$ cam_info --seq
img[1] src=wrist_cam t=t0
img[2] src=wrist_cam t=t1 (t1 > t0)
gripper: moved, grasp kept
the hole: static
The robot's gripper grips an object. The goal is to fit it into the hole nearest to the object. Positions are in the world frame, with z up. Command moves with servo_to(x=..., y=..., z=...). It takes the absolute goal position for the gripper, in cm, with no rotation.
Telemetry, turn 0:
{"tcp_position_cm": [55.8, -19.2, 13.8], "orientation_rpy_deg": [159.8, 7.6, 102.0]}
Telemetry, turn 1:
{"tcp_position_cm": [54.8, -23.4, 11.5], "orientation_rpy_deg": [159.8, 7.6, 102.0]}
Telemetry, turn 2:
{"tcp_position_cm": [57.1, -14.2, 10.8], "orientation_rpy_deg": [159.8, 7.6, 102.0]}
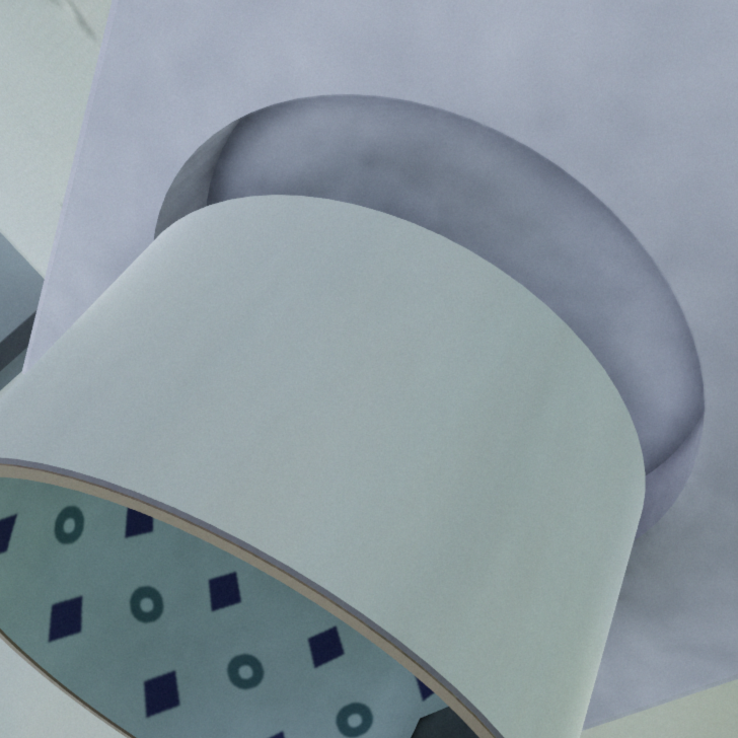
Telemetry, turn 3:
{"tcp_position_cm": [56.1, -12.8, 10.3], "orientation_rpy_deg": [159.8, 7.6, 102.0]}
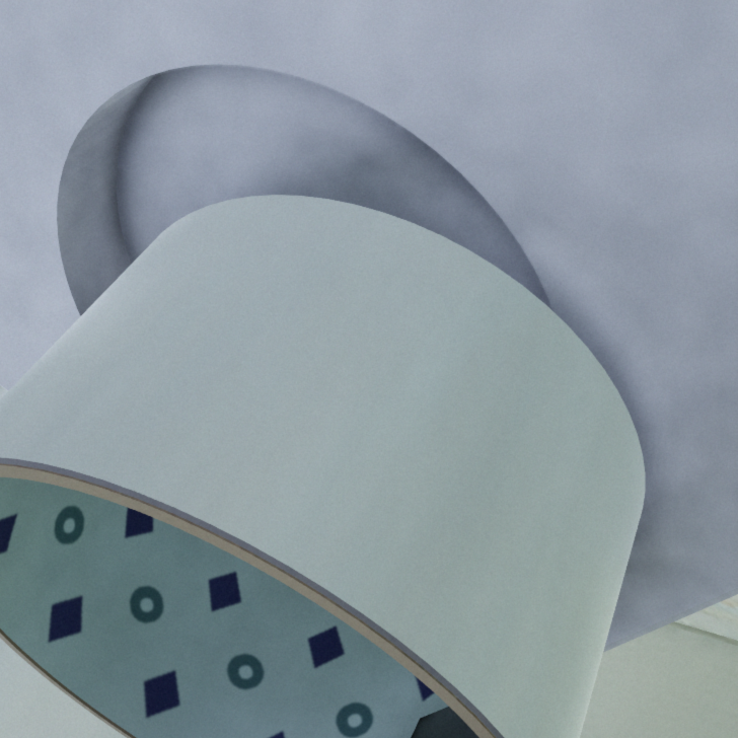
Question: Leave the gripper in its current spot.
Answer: servo_to(x=56.1, y=-12.8, z=10.3)
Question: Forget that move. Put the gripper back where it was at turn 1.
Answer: servo_to(x=54.8, y=-23.4, z=11.5)
